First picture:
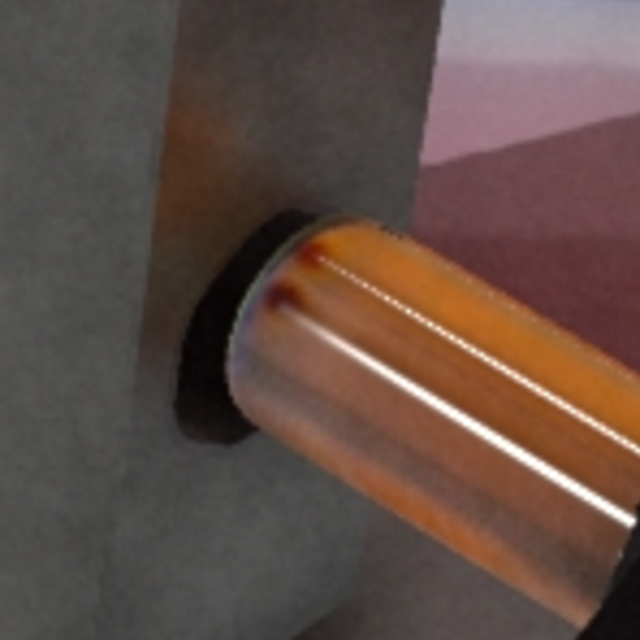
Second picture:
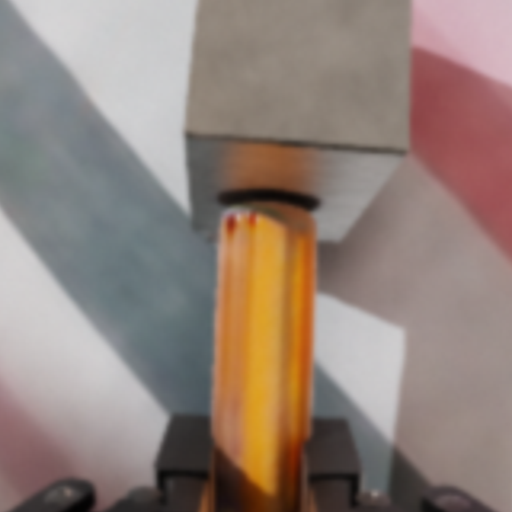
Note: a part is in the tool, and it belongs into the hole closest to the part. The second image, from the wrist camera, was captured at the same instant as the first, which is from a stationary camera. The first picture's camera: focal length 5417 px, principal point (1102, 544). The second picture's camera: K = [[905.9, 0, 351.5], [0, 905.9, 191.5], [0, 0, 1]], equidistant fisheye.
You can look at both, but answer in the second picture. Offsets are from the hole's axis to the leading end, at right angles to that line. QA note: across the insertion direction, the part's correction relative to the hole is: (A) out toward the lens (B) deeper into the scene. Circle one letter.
B

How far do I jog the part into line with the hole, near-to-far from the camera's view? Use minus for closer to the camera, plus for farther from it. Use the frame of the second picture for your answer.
+2.8 mm

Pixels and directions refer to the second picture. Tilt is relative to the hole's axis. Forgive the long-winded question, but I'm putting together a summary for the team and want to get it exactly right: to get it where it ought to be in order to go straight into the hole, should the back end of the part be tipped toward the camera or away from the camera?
Toward

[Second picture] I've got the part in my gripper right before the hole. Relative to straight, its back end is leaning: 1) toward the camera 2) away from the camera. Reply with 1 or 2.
2

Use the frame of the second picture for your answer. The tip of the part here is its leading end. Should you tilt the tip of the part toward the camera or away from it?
away
